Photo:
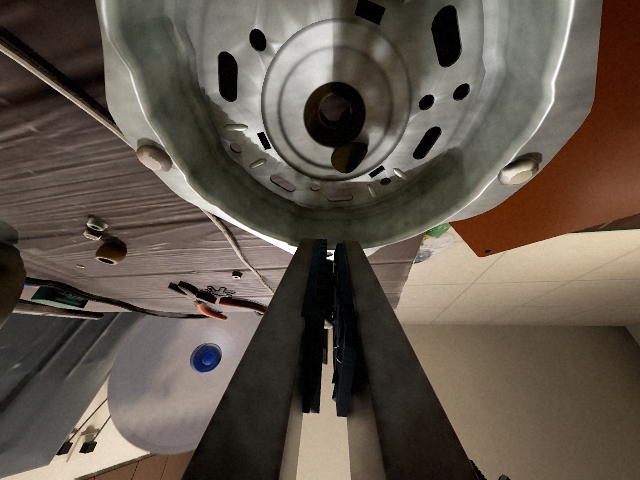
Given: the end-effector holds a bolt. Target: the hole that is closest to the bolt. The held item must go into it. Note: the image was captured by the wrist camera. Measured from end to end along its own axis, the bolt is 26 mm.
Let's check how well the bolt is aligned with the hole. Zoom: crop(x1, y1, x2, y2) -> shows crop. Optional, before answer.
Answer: crop(260, 230, 390, 360)
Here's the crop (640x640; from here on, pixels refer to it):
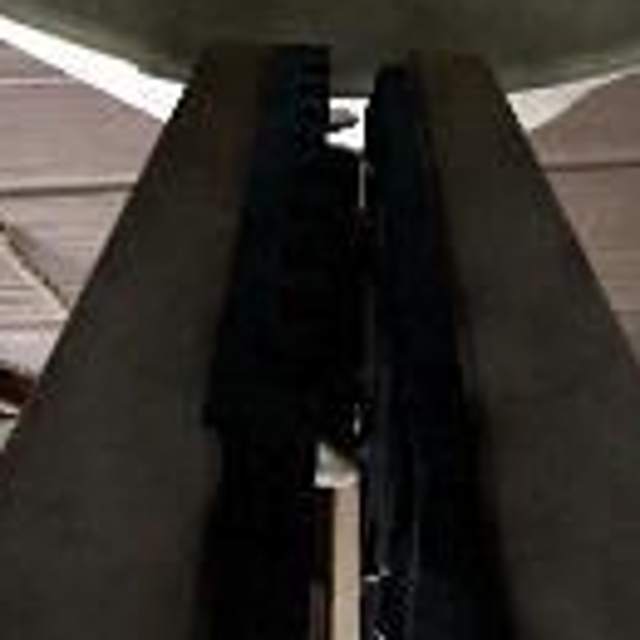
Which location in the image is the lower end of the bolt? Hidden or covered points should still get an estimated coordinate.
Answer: (337, 149)
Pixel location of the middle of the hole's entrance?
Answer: (332, 119)
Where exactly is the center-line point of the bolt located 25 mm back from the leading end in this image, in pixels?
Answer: (325, 463)
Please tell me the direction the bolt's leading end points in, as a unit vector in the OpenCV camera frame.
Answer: [0.06, -0.85, 0.53]
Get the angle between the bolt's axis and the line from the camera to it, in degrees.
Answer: 64 degrees
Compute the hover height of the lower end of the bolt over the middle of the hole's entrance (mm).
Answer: 5 mm
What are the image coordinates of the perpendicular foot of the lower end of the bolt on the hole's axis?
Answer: (331, 165)
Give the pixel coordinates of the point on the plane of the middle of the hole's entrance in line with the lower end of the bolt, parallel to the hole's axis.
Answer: (339, 102)
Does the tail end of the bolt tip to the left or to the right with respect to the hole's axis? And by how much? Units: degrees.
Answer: Left, 1 degree
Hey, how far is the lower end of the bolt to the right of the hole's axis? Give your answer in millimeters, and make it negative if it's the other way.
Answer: 1
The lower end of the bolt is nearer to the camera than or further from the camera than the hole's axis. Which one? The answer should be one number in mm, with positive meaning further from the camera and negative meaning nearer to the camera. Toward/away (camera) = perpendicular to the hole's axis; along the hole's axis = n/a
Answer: -3
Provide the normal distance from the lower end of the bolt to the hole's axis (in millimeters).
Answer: 3 mm
